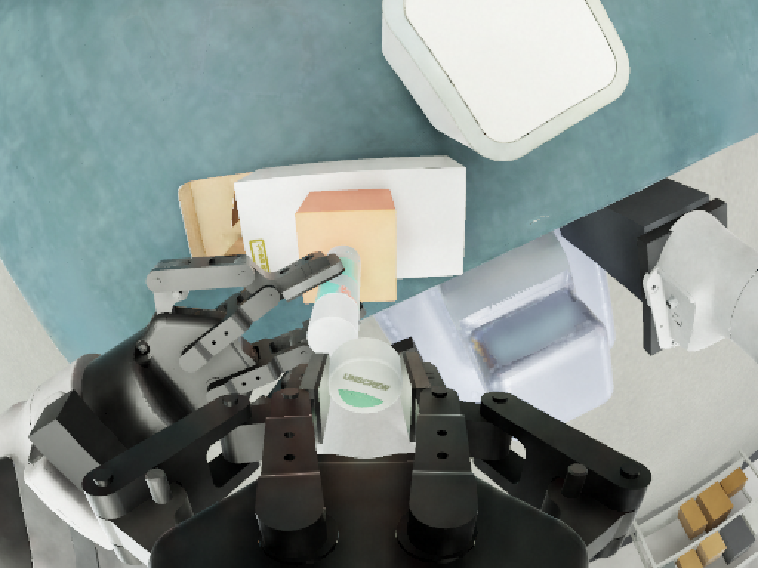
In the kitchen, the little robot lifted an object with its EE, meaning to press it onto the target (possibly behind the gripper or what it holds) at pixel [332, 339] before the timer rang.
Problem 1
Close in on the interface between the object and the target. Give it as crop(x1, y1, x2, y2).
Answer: crop(260, 250, 440, 430)
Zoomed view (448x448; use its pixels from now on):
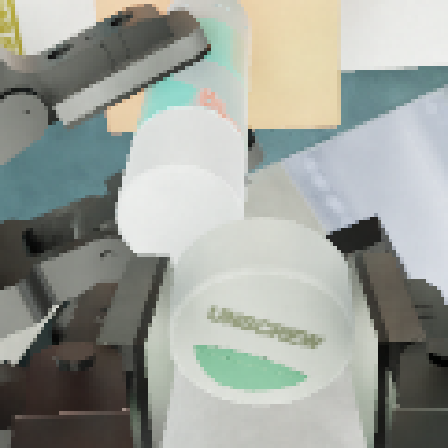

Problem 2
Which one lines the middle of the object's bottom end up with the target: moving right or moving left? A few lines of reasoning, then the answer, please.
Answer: Leading end at (261, 290), target at (179, 221)
Gap along the axis ≈ 17.9 mm
Pushed straight on, it lands at (261, 231)
Its miss has a component of 82.9 px right
Scale that way ≈ 5.27 px/mm
Offset = 82.9 / 5.27 = 15.7 mm
Answer: Left

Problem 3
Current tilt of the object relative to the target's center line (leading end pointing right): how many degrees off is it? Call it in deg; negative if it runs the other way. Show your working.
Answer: Leading end at (261, 290)
10 mm back along its center line: (261, 327)
If it were straight, that would be at (261, 327)
The difference has a component of 0.8 px right
At about 6.02 px/mm, that's 0.8 / 6.02 = 0.1 mm
Its tail end leans asin(0.1 / 10) = 1° that way, so its leading end points left
Answer: -1
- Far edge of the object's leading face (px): (254, 355)
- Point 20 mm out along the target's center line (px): (170, 286)
